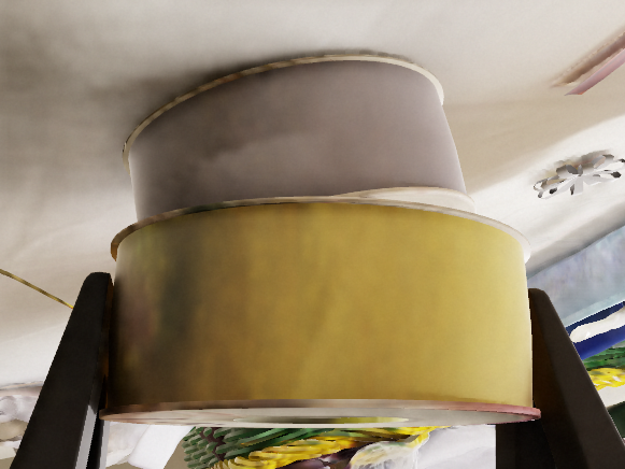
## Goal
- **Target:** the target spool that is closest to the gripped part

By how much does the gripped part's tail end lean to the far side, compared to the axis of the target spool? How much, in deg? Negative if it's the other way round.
-1
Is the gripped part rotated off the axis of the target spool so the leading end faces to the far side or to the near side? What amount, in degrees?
1° to the far side
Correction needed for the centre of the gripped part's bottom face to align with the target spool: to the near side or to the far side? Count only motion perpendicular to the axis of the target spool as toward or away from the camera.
far side
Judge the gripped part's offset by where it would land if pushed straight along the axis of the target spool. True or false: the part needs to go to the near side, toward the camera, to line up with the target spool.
False
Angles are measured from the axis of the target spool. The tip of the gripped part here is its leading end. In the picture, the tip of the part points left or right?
right
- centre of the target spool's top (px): (313, 254)
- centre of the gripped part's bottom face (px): (322, 259)
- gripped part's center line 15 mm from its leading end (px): (321, 348)
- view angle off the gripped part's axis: 76°
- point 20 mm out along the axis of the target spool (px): (335, 348)
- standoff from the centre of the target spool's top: 8.4 mm
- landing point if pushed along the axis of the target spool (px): (311, 213)
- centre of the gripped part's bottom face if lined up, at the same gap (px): (322, 292)
